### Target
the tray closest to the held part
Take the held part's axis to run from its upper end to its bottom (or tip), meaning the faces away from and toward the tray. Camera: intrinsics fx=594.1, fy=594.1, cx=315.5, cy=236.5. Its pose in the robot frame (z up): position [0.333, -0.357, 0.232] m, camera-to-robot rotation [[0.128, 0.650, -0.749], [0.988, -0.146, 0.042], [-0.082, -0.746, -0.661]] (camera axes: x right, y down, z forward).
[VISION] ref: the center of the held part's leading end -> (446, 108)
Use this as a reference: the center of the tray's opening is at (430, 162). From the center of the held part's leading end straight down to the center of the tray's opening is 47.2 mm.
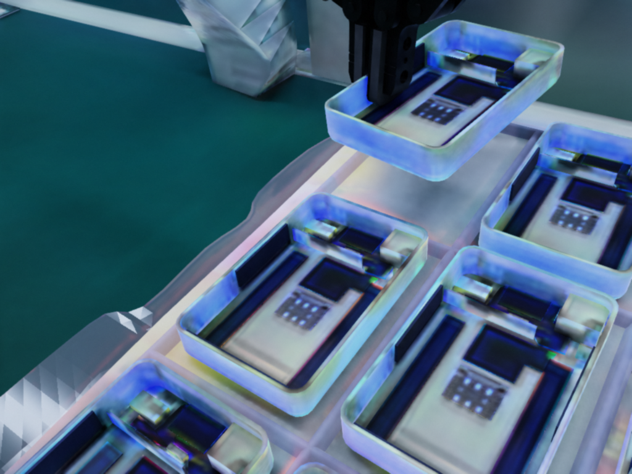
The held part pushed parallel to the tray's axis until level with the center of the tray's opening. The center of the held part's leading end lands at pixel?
(440, 185)
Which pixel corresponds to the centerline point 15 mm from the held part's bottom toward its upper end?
(446, 81)
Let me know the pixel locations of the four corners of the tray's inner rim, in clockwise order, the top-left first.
(314, 197), (415, 101), (536, 130), (451, 246)
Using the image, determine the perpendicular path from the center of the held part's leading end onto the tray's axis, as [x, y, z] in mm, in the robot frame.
[-22.3, 0.5, 0.0]
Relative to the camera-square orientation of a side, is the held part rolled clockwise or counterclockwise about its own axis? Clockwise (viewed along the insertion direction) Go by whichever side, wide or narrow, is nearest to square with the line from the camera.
Clockwise
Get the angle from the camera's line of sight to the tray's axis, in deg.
55.3°
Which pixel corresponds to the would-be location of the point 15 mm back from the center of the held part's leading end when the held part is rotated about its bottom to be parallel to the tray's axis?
(447, 81)
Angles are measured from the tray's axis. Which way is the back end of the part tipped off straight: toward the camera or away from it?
The back end is tipped toward the camera.
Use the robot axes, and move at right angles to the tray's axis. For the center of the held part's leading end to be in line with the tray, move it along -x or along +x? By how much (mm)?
-x, 22.3 mm
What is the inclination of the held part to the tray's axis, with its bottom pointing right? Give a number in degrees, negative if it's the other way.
2.2
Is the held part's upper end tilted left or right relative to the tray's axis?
Left
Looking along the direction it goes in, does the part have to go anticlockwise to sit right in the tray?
Yes
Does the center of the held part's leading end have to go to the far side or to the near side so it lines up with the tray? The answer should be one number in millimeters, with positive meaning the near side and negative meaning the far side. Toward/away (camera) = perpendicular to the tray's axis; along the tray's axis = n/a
-21.3
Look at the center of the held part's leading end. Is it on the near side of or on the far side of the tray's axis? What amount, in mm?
Near side, 21.3 mm
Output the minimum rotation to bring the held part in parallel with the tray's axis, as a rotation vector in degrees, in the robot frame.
[-3, -1, 0]
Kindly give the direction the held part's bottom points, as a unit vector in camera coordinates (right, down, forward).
[0.13, 0.73, 0.67]
